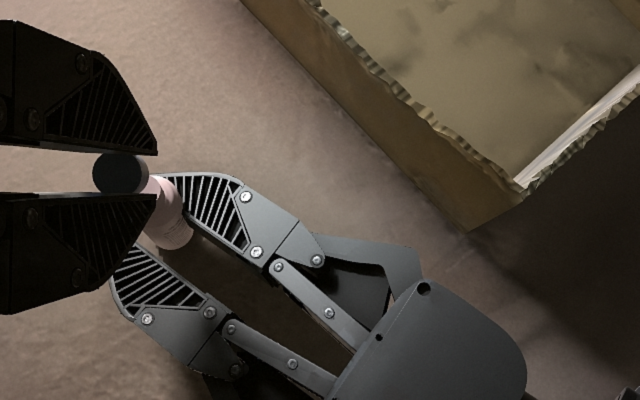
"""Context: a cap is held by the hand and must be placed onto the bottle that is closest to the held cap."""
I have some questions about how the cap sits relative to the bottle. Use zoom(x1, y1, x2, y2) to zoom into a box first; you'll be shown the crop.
zoom(80, 130, 180, 230)
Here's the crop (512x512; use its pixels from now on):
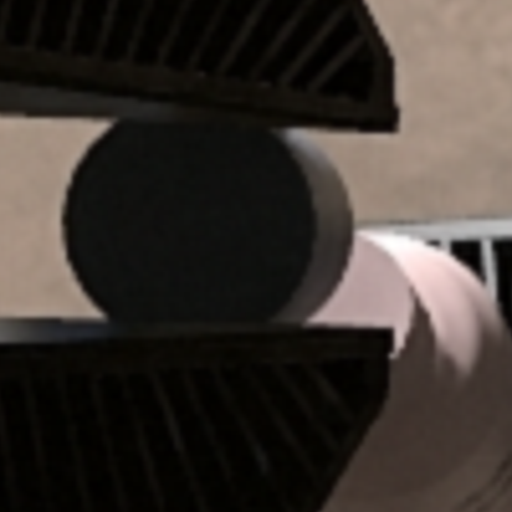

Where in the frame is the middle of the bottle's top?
(329, 309)

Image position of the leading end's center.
(239, 229)

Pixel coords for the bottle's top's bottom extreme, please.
(323, 390)

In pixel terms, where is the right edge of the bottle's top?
(413, 311)

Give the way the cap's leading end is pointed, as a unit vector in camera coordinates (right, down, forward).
[-0.09, -0.02, 1.00]

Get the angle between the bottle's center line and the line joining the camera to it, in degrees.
18

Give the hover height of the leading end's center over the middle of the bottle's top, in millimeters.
14.1

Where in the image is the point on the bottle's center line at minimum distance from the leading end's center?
(290, 255)

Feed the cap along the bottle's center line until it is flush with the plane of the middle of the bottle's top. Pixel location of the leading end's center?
(282, 284)

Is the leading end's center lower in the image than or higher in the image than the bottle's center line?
higher

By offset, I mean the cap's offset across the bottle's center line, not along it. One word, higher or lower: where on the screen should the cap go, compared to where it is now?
lower

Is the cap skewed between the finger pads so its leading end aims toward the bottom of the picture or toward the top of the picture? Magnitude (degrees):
1° down

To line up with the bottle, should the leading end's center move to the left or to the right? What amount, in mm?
3.4 mm right

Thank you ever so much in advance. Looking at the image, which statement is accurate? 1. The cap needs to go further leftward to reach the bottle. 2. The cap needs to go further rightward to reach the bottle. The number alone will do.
2

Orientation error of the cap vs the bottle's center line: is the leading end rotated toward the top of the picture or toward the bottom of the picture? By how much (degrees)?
15° up
